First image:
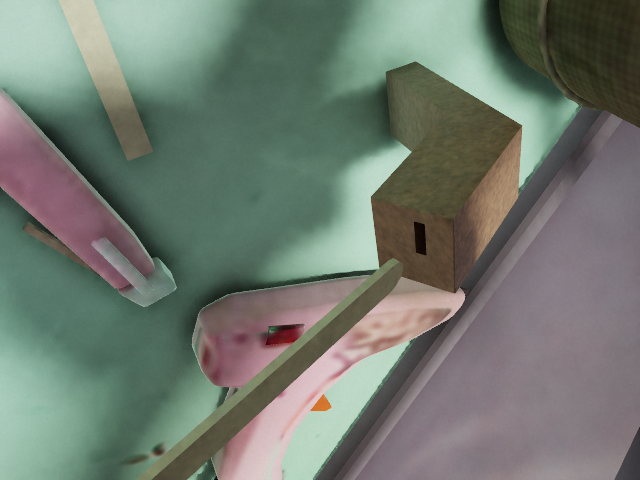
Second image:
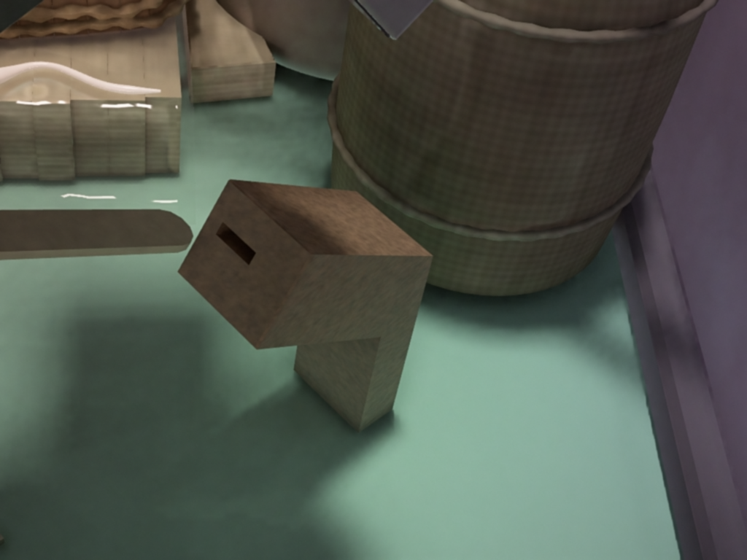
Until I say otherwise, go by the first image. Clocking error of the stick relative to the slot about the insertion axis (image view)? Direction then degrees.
CW 10.3 deg
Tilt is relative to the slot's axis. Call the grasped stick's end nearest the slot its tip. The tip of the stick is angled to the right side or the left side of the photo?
It is angled to the right side.
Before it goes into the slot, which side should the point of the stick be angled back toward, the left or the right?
It should be angled back toward the left.
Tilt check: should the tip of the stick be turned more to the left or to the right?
left
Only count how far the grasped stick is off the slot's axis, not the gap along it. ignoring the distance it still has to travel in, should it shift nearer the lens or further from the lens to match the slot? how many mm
further from the lens, 2 mm
